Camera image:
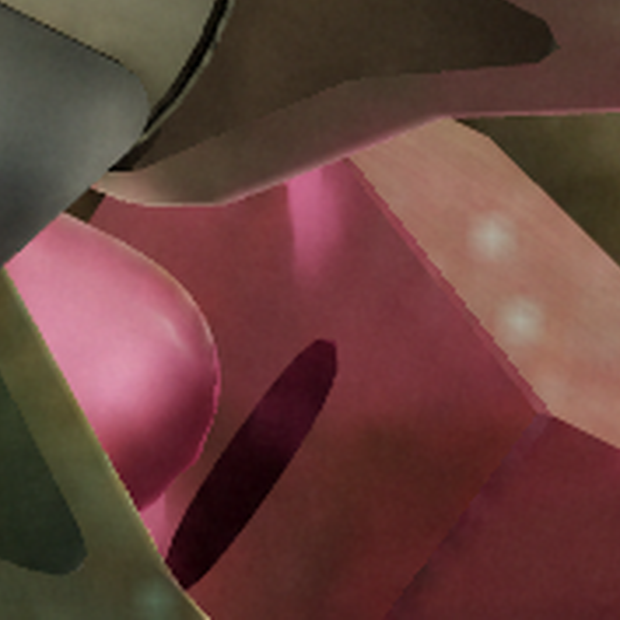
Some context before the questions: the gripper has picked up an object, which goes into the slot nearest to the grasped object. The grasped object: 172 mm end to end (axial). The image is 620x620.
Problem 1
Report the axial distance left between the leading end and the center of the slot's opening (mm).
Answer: 9 mm
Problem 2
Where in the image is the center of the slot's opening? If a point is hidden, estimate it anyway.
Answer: [249, 466]
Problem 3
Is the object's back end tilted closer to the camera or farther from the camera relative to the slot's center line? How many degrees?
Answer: Closer, 6.1°
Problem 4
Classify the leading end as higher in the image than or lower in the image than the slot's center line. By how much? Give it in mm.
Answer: Lower, 2 mm
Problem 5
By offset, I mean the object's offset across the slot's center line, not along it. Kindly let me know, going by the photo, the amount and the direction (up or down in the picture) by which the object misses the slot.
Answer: Down, 2 mm
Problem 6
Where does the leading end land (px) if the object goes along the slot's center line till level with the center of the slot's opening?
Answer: [294, 521]
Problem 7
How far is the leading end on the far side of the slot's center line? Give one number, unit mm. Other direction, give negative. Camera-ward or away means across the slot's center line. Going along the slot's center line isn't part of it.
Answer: -9
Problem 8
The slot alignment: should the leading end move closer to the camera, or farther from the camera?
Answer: Farther
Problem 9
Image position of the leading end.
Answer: [185, 469]
